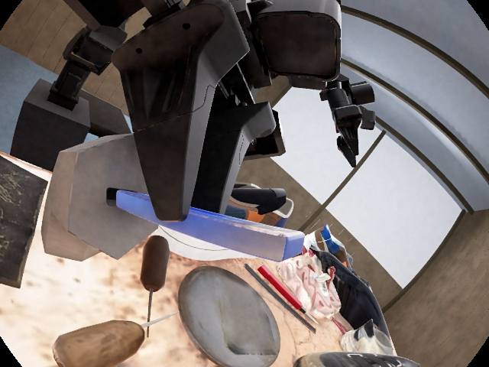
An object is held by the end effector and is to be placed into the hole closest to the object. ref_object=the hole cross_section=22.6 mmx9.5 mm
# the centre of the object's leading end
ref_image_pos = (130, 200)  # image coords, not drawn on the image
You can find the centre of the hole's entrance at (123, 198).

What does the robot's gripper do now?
Twist the object 2° anticlockwise, as seen from its rear end. Then push it straight in.

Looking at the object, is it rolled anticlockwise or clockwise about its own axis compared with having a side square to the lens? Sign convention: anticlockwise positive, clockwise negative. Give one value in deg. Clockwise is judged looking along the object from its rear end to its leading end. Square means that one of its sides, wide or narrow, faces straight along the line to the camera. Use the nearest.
9

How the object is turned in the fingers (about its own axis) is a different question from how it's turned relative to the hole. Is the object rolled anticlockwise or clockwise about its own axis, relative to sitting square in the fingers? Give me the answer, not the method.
anticlockwise

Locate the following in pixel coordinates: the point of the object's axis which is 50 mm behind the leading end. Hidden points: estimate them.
(212, 226)

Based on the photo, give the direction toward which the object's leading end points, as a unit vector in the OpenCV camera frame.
[-0.92, -0.14, 0.37]

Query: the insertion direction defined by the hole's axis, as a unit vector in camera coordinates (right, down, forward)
[-0.91, -0.13, 0.39]

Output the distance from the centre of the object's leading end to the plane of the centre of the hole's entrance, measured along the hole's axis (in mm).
7.4 mm

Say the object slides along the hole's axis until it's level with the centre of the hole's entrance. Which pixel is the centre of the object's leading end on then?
(123, 197)
